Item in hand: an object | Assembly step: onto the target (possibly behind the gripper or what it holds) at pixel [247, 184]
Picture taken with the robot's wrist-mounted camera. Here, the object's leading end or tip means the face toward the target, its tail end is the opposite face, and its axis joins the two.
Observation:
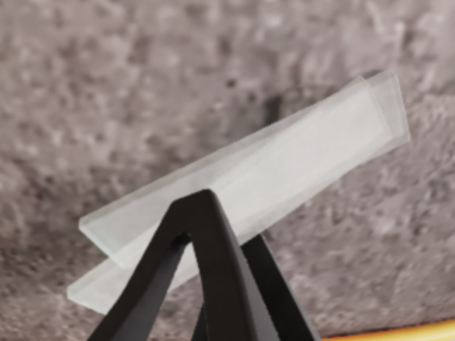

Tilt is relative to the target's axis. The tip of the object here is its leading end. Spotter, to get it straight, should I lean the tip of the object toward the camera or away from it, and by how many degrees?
Away from the camera, 4°
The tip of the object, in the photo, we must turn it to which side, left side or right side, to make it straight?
right
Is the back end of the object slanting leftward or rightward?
It slants rightward.
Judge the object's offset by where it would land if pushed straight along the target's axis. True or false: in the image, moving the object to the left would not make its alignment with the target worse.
False
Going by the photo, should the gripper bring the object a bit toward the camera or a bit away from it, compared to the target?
A bit toward the camera, 1.9 mm.
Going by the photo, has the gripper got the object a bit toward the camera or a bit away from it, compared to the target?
A bit away from the camera, 1.9 mm.
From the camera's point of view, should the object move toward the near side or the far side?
Toward the near side.
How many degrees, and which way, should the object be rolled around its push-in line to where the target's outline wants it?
9° clockwise.
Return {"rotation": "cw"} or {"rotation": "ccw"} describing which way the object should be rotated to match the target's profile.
{"rotation": "cw"}
